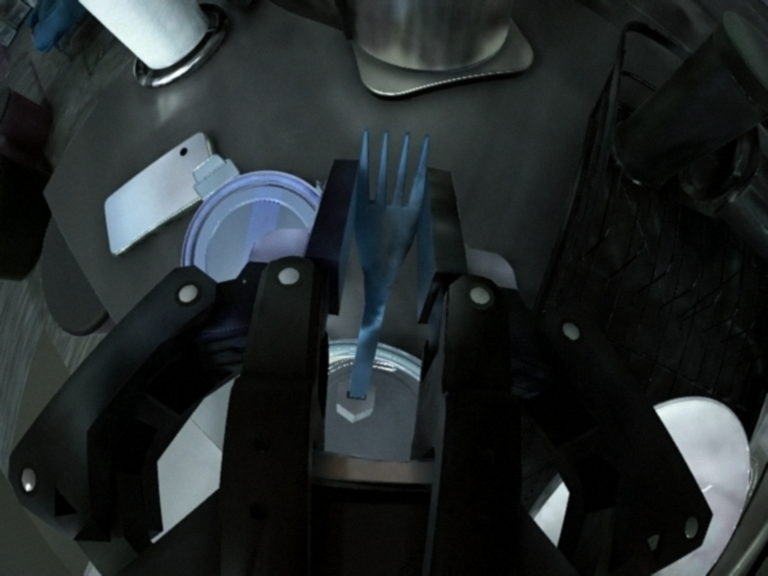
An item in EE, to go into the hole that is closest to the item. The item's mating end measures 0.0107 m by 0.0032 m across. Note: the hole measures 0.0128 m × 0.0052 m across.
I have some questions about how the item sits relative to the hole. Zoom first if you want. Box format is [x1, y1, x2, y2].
[320, 350, 420, 450]
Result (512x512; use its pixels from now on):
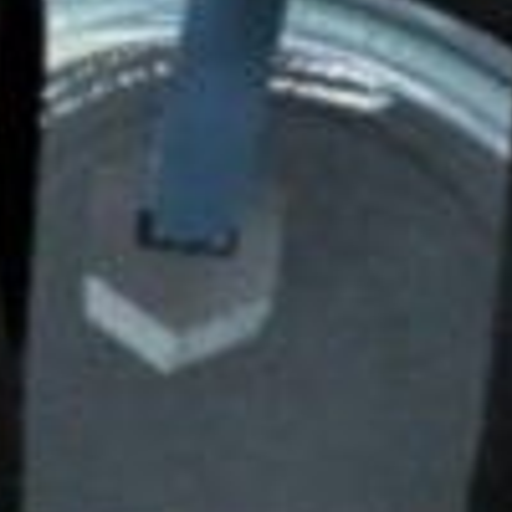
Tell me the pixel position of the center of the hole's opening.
(187, 230)
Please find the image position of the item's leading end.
(191, 236)
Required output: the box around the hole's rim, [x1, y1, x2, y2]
[136, 208, 237, 255]
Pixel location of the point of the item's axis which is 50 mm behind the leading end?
(220, 45)
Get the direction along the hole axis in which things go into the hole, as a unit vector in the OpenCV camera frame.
[-0.12, 0.49, 0.86]
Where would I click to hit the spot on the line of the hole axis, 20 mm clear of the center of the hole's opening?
(196, 195)
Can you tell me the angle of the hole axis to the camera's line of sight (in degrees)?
13°
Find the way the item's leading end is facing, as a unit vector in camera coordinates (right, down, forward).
[-0.12, 0.63, 0.77]
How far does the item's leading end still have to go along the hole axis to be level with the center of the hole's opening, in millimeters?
Unclear when looking along the axis: roughly 5 to 30 mm. A side view would help.
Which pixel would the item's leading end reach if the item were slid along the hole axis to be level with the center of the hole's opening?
(185, 259)
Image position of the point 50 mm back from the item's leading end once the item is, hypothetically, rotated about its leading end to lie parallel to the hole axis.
(219, 125)
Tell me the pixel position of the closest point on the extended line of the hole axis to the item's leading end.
(193, 206)
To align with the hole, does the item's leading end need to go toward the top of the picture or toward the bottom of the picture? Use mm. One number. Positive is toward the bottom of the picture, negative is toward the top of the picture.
-3.8
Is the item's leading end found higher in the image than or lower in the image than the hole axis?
Lower
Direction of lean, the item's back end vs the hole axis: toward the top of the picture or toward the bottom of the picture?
Up
